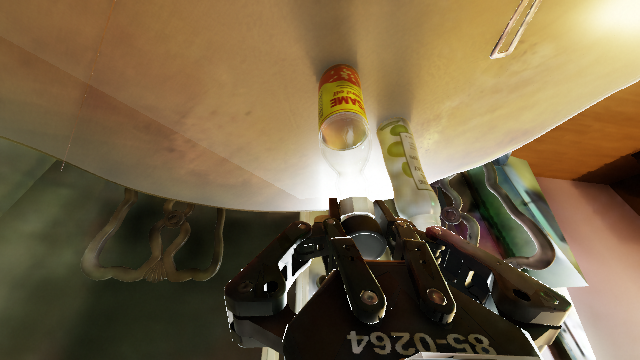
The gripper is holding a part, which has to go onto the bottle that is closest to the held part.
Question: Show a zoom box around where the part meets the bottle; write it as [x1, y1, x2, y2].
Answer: [310, 200, 410, 300]
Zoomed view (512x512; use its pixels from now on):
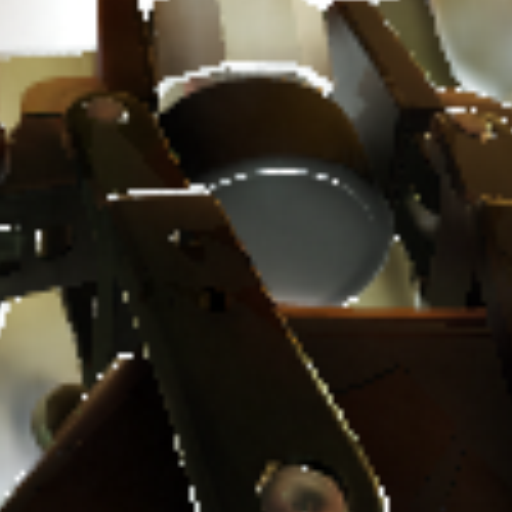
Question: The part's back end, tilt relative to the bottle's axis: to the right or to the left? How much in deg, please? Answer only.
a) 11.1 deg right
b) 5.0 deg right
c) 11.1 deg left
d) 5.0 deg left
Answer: b
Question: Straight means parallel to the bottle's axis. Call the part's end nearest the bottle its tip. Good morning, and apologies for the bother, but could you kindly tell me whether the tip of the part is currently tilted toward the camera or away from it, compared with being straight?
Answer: Away
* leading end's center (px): [244, 162]
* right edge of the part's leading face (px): [360, 146]
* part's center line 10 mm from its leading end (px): [256, 213]
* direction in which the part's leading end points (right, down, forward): [-0.01, -0.49, 0.87]
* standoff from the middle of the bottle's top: 10.1 mm
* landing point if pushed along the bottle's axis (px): [236, 100]
